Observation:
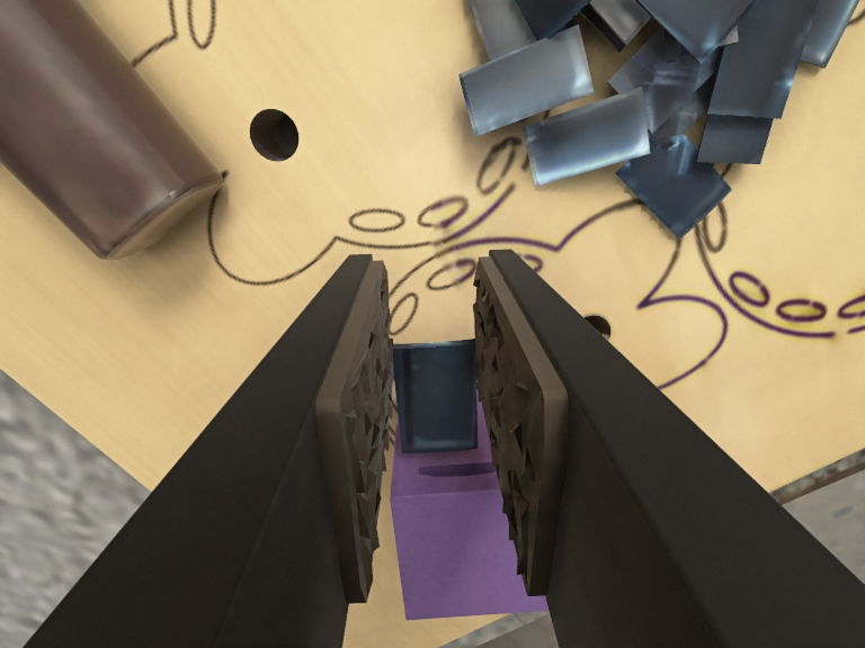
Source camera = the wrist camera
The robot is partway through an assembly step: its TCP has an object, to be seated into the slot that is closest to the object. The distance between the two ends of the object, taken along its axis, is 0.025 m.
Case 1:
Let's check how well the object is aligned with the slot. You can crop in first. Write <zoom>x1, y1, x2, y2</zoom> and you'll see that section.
<zoom>340, 320, 560, 540</zoom>
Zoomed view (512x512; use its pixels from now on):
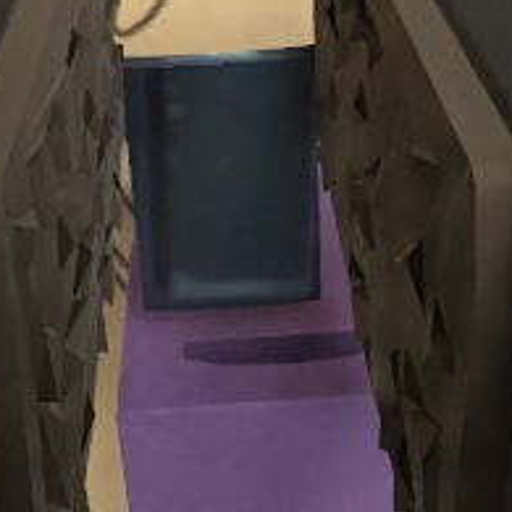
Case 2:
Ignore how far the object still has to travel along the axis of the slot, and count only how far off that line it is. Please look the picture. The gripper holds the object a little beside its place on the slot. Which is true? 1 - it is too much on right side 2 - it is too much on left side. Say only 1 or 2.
2
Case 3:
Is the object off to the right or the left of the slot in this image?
The left
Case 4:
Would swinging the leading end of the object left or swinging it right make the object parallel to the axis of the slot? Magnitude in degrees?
0°
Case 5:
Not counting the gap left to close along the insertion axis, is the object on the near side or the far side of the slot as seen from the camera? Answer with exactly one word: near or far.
far
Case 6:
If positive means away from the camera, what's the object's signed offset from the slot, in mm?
+3 mm
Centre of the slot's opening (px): (286, 349)
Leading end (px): (232, 304)
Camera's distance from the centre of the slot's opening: 9.3 cm
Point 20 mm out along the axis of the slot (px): (276, 148)
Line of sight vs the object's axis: 51°
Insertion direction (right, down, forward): [0.06, 0.92, 0.39]
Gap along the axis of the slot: 2 mm
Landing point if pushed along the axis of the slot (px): (234, 325)
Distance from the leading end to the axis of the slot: 6 mm
